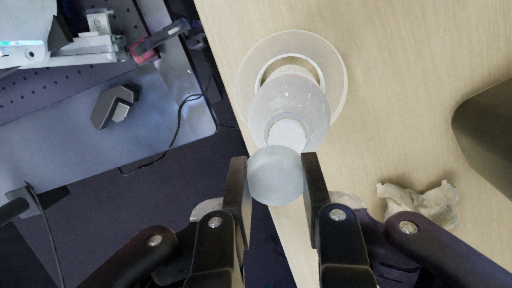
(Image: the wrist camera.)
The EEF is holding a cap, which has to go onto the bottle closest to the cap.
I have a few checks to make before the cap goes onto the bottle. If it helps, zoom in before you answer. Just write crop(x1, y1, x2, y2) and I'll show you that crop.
crop(210, 100, 330, 220)
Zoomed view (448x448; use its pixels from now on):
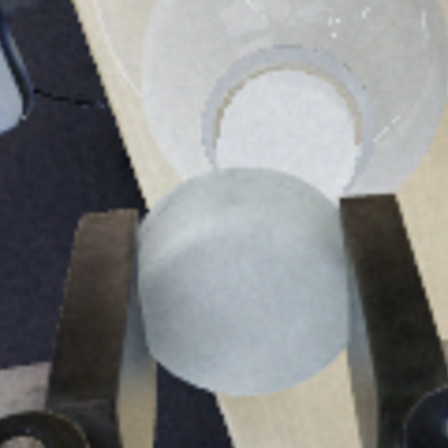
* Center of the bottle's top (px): (285, 152)
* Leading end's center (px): (243, 259)
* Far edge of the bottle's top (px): (277, 217)
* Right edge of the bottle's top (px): (356, 161)
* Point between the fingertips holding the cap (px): (243, 266)
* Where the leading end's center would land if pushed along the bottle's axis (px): (257, 168)
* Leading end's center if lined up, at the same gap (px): (278, 241)
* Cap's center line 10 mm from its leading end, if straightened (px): (237, 294)
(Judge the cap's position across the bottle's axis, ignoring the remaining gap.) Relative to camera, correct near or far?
Near
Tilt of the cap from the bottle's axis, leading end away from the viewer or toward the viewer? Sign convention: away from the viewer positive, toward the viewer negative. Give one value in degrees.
-11
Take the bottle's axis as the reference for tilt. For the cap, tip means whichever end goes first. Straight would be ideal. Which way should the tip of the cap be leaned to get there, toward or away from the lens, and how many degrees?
Away from the lens, 11°
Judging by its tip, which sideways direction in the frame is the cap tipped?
Left
